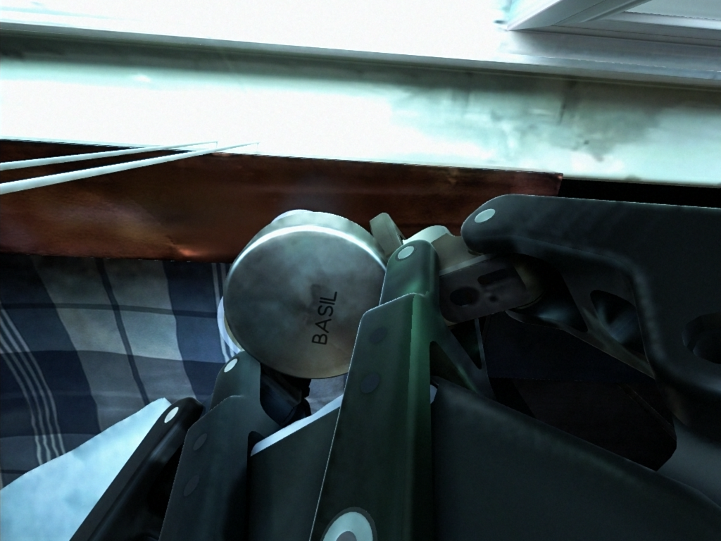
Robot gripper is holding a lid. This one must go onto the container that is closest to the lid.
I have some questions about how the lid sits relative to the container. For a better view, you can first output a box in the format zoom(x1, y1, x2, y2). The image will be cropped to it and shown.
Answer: zoom(80, 60, 440, 420)
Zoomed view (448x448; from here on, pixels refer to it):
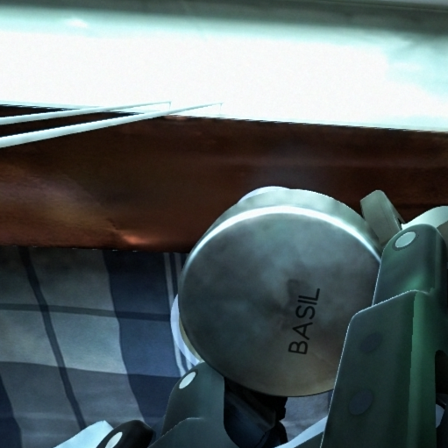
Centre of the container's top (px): [240, 327]
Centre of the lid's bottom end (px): [294, 283]
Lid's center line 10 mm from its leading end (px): [289, 304]
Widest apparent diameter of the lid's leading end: 194 px
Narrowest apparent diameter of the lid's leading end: 173 px
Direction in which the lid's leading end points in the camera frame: [-0.03, -0.40, 0.92]
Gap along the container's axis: 15.7 mm
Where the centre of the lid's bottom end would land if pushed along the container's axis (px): [299, 256]
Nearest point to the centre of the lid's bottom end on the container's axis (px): [227, 362]

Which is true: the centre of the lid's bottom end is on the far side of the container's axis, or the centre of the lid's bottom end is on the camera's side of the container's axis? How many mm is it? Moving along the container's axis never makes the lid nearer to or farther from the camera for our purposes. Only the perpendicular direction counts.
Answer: Camera's side, 25.9 mm

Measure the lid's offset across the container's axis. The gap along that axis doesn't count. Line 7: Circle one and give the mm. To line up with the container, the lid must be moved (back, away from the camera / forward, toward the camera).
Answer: Back, away from the camera, 25.9 mm

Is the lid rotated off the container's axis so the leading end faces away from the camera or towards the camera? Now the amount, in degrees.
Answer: Towards, 0.2 deg

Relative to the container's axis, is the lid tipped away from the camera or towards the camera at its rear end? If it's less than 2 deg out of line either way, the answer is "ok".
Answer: ok

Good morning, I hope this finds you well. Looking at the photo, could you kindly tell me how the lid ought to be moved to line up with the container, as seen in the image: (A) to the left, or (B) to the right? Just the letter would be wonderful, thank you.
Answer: A

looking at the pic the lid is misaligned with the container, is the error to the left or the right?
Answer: to the right
